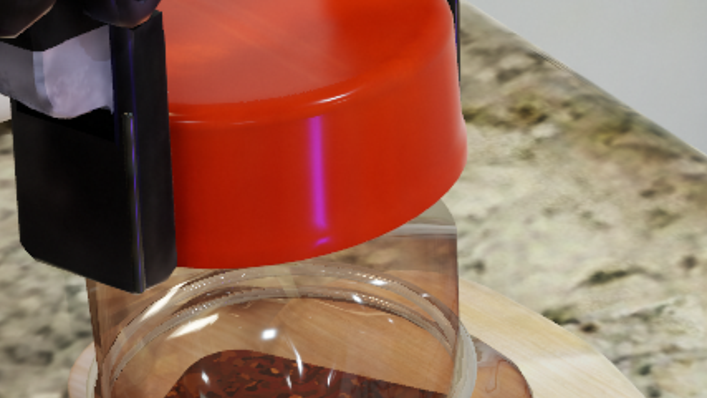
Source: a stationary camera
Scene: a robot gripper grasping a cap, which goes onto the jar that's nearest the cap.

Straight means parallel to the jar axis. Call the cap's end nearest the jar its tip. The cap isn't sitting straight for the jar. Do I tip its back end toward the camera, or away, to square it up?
Toward

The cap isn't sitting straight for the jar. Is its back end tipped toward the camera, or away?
Away

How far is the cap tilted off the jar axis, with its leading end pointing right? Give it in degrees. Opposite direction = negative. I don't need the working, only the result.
1

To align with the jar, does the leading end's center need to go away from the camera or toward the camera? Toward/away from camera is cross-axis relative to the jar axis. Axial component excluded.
Toward

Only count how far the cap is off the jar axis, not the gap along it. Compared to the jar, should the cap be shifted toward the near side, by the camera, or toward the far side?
Toward the near side, 7.9 mm.

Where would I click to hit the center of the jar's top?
(270, 245)

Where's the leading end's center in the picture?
(261, 175)

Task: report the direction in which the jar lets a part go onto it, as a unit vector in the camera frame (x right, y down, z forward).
[0.07, 0.83, 0.55]

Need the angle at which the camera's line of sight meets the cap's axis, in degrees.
66°

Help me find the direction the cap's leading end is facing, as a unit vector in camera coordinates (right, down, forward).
[0.10, 0.89, 0.44]

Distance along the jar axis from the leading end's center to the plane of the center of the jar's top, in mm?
6.3 mm

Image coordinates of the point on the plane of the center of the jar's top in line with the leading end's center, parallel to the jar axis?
(265, 214)
